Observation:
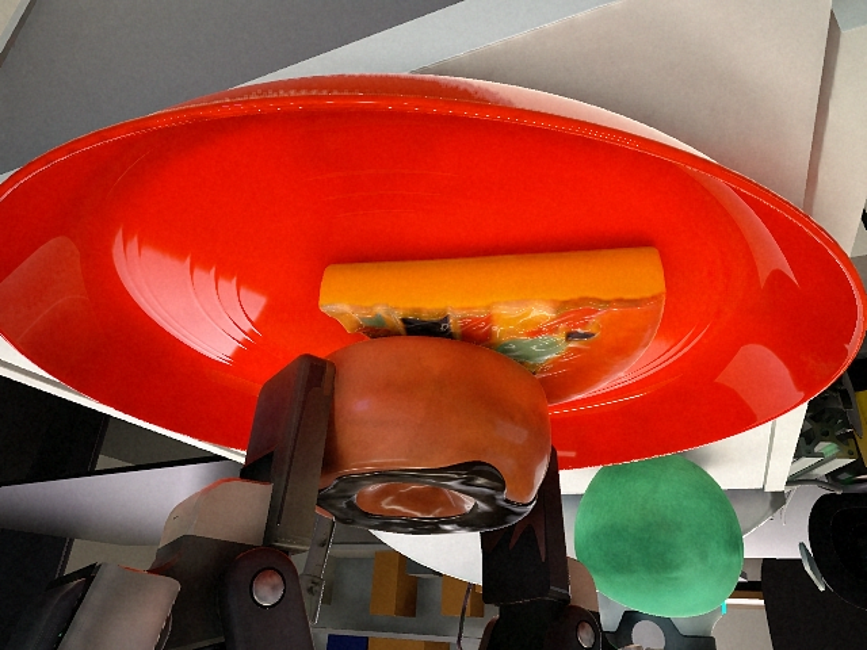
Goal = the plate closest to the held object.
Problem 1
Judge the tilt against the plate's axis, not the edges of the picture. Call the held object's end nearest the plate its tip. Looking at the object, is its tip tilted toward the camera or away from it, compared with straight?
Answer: away

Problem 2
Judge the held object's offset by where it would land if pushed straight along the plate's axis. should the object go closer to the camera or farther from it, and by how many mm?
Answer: farther from the camera, 1.9 mm
